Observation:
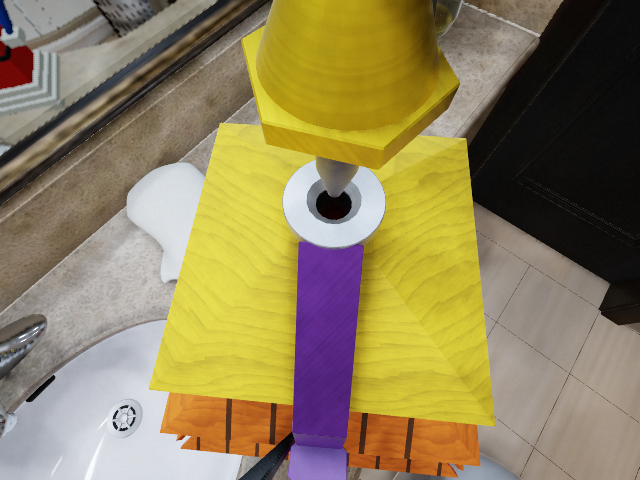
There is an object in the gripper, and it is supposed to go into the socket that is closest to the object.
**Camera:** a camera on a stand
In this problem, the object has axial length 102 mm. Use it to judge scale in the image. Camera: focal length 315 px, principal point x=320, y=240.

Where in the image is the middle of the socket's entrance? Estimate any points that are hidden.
x=334, y=199
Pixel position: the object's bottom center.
x=334, y=191
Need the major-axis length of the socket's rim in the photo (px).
51 px
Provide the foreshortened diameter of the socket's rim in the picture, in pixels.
44 px
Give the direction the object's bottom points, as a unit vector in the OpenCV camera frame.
[-0.01, 0.39, 0.92]
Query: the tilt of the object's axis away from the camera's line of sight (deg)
32°
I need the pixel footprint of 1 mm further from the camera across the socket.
3.0
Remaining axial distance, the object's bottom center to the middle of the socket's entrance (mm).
8 mm
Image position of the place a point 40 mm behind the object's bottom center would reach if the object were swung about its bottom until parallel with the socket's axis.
x=342, y=48
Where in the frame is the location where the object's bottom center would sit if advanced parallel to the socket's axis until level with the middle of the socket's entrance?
x=333, y=205
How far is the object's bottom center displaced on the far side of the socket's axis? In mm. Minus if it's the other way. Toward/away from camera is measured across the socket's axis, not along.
-2
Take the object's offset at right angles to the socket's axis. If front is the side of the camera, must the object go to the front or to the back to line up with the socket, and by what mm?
To the back, 2 mm.
